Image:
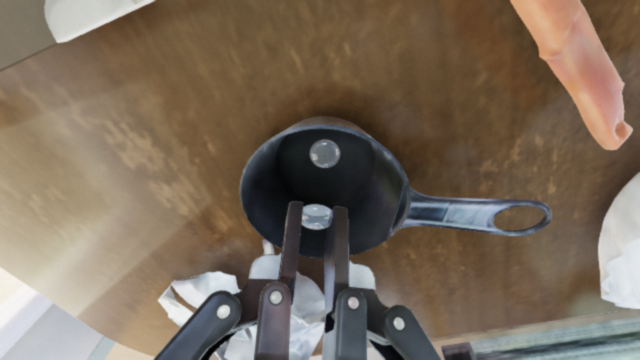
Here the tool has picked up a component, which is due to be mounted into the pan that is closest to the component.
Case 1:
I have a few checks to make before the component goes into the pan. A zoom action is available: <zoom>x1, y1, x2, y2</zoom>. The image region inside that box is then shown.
<zoom>180, 40, 460, 320</zoom>
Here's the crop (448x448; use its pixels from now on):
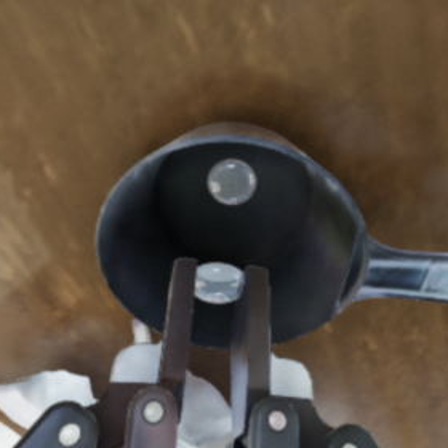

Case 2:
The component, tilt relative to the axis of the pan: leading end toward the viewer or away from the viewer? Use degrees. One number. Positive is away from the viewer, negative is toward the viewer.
-24

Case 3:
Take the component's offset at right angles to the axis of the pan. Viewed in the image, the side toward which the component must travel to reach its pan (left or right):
Right
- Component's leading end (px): (218, 273)
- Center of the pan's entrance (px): (230, 259)
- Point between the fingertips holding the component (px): (218, 276)
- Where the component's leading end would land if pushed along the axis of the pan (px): (219, 260)
